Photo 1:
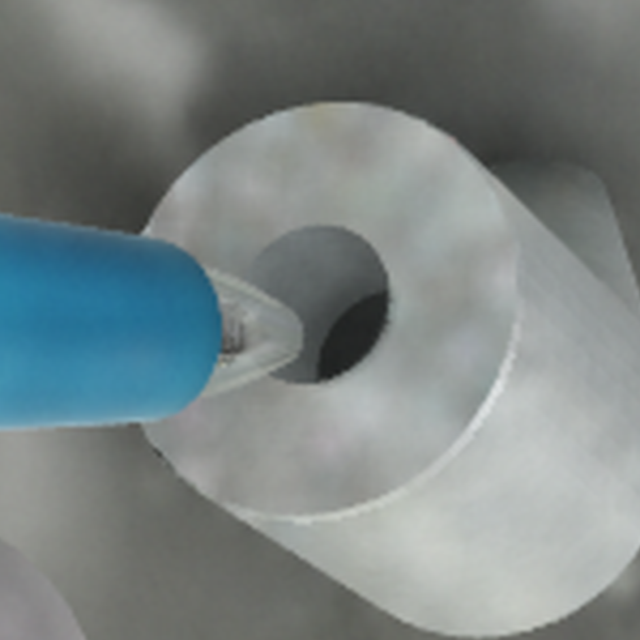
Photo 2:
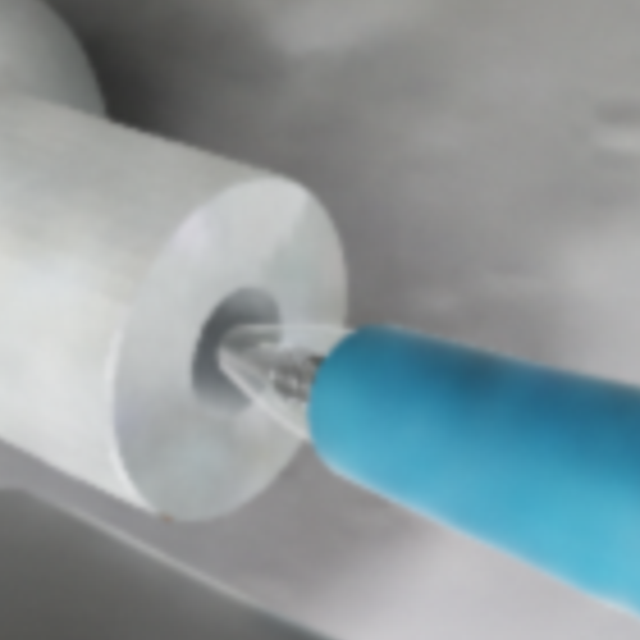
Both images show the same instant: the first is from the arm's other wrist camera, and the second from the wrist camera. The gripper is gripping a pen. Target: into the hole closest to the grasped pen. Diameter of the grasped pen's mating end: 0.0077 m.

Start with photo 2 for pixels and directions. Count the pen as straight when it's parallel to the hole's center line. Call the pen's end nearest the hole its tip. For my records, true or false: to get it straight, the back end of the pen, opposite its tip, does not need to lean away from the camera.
False
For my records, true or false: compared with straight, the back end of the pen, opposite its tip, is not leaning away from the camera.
True
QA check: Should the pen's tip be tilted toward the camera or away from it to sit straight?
The tip should be tilted 17° toward the camera.
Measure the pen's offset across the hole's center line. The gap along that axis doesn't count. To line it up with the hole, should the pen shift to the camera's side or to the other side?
the other side
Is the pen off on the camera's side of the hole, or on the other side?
the camera's side
